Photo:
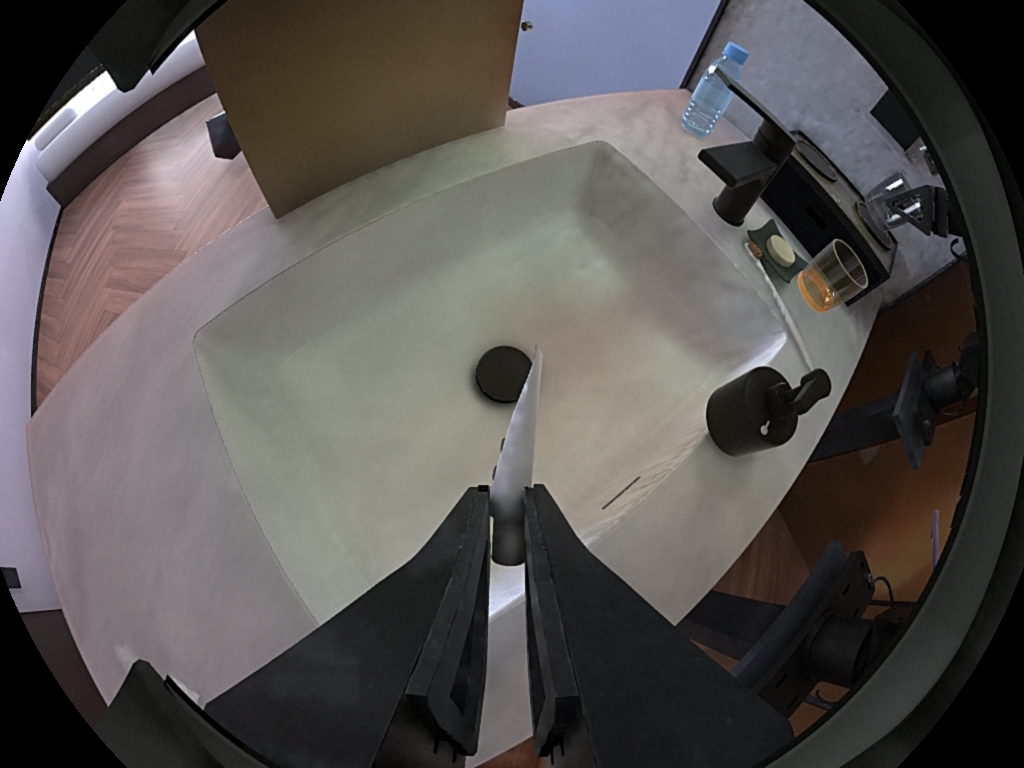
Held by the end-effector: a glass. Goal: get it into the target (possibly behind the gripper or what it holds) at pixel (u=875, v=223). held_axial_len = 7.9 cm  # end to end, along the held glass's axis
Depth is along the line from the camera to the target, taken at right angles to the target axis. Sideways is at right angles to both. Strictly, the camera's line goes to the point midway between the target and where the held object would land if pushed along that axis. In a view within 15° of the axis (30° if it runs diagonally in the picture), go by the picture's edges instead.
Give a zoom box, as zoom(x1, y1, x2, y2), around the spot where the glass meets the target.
zoom(810, 170, 910, 270)
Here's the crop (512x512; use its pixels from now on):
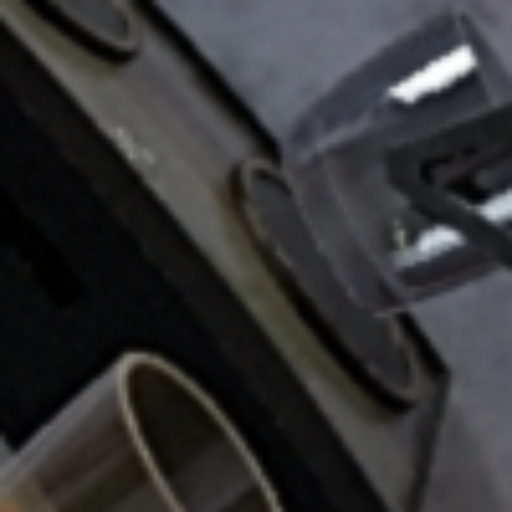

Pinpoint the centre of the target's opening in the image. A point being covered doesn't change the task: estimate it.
(335, 276)

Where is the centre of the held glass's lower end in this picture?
(331, 223)

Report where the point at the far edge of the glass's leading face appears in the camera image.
(347, 210)

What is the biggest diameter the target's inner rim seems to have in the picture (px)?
271

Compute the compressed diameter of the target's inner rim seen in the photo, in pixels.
56

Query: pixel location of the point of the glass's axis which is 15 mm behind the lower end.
(366, 203)

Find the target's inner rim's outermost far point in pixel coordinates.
(355, 257)

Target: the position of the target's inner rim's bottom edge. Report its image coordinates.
(413, 388)

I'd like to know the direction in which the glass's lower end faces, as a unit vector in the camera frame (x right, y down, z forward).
[-0.19, 0.16, 0.97]

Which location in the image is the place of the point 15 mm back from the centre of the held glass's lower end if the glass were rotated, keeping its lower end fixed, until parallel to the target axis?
(362, 195)

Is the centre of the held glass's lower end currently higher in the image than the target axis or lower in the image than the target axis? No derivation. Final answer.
Higher

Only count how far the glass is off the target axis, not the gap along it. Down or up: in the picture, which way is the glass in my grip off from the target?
up

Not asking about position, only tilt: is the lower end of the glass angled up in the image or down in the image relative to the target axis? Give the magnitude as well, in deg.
9.9° up
